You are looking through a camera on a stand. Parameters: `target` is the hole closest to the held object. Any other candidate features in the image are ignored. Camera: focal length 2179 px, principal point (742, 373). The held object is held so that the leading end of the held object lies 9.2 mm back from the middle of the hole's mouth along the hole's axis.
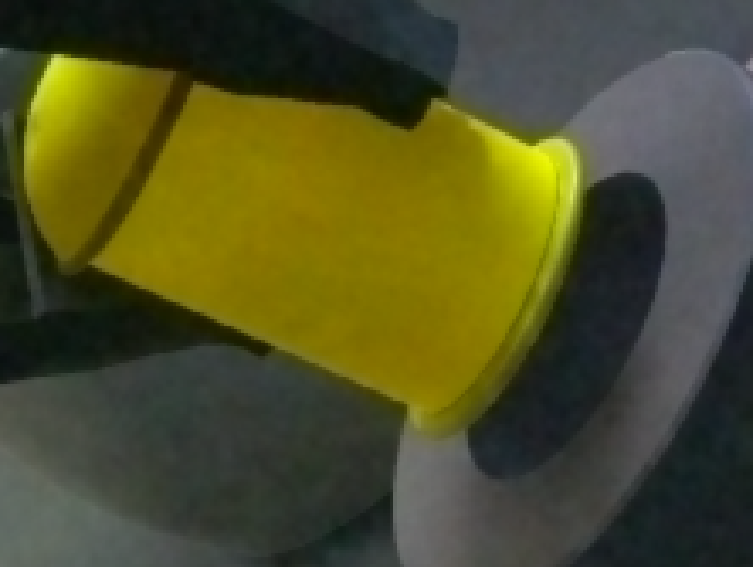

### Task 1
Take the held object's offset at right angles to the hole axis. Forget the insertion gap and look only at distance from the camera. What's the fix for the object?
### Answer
Move it away from the camera.
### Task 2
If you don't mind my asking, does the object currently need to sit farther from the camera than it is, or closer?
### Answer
farther
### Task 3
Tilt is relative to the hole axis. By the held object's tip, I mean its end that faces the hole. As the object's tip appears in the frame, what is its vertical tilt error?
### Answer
Tip tilted up
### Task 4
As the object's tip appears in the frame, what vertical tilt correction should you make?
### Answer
Tip tilted down
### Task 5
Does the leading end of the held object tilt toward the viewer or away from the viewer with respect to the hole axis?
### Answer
Toward
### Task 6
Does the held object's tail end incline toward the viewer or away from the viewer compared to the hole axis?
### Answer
Away
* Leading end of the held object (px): (501, 291)
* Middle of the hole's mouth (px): (562, 323)
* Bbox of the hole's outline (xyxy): [466, 172, 666, 479]
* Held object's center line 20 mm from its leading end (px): (329, 209)
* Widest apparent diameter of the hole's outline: 338 px
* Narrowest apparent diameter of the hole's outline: 140 px
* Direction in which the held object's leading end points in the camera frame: [0.82, 0.39, 0.42]
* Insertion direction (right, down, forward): [0.77, 0.41, 0.49]
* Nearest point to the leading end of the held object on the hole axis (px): (491, 286)
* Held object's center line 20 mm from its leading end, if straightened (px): (336, 204)
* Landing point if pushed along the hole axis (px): (572, 328)
